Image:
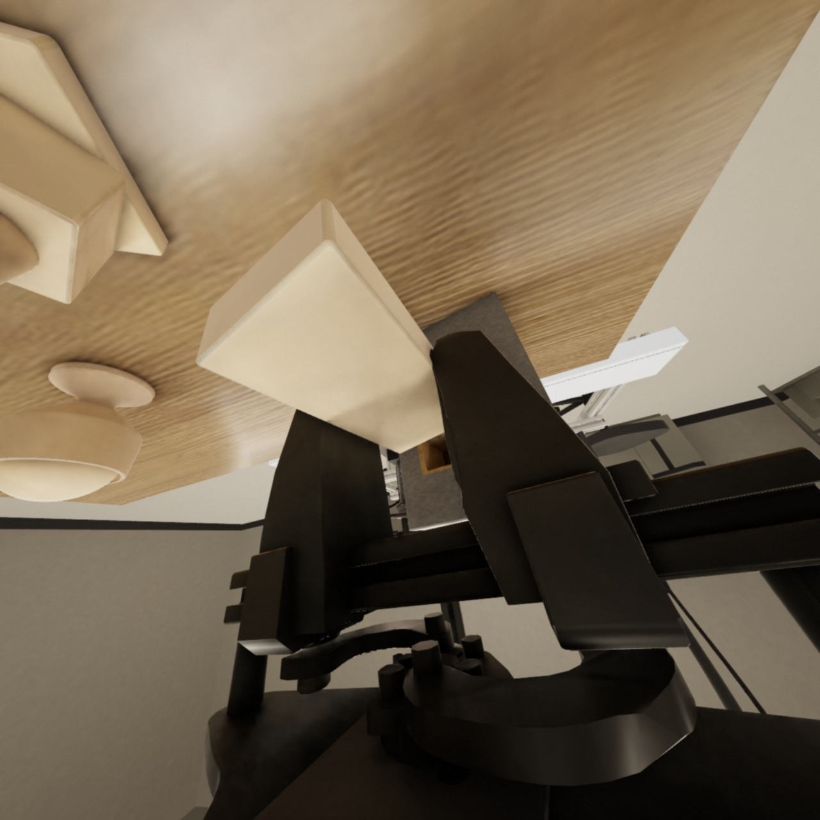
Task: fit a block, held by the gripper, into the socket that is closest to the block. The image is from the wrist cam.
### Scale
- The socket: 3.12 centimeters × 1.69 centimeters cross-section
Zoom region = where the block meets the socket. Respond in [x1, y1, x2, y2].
[170, 180, 590, 600]
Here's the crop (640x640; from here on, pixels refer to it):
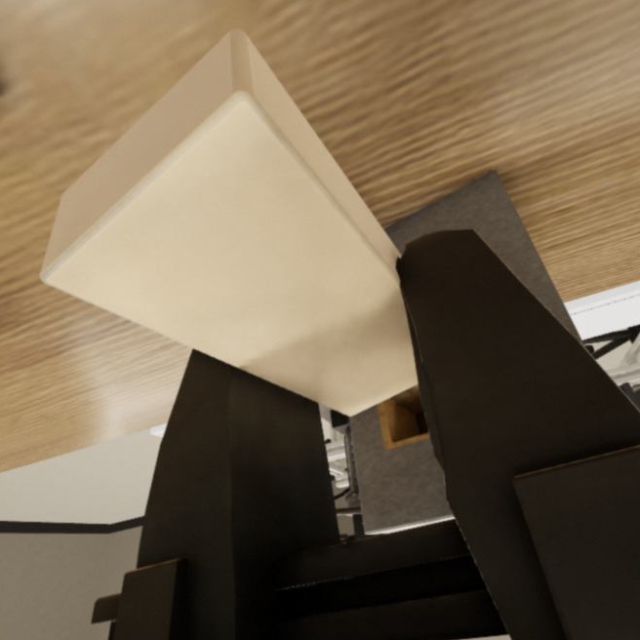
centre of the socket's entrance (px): (431, 403)
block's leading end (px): (395, 365)
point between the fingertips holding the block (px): (342, 311)
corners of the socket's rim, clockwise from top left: (382, 394), (471, 362), (488, 415), (391, 443)
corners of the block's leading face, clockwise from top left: (337, 367), (440, 310), (466, 362), (351, 419)
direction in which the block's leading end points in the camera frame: [0.48, 0.37, 0.80]
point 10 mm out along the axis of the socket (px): (419, 395)
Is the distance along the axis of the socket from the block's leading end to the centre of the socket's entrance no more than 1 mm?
no
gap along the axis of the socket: 36 mm
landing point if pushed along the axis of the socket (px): (445, 405)
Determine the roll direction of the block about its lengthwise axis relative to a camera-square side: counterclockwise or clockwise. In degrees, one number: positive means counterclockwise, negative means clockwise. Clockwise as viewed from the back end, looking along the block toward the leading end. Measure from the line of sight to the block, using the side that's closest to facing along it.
-27
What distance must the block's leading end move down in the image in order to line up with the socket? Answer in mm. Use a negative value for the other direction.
-1
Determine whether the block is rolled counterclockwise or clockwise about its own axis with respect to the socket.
counterclockwise
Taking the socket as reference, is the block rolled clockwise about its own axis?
no
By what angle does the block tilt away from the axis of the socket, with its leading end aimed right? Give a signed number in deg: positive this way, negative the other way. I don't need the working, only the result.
0
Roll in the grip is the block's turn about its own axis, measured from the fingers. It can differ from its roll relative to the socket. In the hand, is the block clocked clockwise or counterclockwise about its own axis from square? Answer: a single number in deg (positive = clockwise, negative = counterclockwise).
-7
